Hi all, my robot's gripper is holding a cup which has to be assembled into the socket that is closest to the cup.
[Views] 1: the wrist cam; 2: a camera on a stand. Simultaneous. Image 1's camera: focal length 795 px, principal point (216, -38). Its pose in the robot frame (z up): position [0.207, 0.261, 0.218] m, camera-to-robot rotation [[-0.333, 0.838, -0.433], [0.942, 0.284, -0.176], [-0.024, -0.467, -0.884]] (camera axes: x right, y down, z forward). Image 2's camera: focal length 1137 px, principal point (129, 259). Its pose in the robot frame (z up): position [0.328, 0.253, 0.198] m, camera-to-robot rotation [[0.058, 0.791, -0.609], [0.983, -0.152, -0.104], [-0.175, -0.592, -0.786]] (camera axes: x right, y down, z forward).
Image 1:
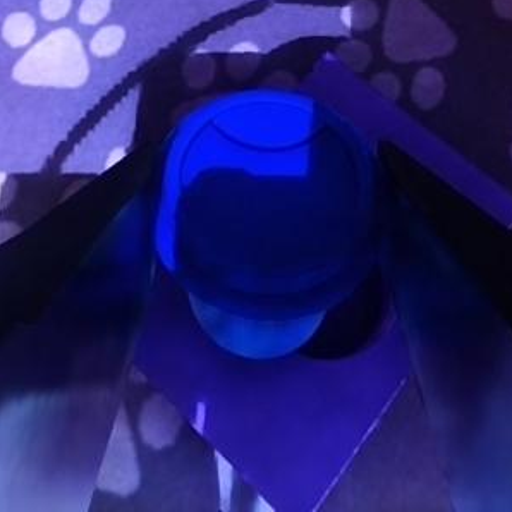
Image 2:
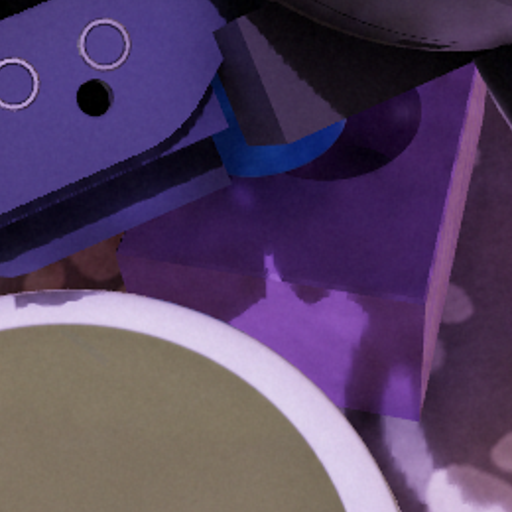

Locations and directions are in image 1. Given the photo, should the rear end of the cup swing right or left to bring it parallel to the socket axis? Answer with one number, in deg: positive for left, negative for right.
1
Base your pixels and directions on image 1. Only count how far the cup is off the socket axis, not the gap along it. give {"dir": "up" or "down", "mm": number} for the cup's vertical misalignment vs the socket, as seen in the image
{"dir": "down", "mm": 3.8}
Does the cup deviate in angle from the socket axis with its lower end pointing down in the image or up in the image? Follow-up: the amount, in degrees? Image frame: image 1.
15 deg down
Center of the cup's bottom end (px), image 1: (258, 287)
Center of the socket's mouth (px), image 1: (324, 269)
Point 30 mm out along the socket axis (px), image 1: (340, 247)
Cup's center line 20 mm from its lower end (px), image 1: (262, 243)
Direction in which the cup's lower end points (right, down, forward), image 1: [0.00, 0.68, 0.73]
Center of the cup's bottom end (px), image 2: (269, 134)
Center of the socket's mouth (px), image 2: (328, 111)
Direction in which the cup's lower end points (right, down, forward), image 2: [0.25, 0.76, 0.60]
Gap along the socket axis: 5.2 mm
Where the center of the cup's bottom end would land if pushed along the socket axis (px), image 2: (271, 154)
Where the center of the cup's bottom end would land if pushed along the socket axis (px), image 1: (257, 289)
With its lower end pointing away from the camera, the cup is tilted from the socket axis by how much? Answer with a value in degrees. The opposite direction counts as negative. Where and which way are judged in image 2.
-14
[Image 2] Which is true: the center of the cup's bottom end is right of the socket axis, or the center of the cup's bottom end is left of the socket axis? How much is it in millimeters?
10.8 mm left
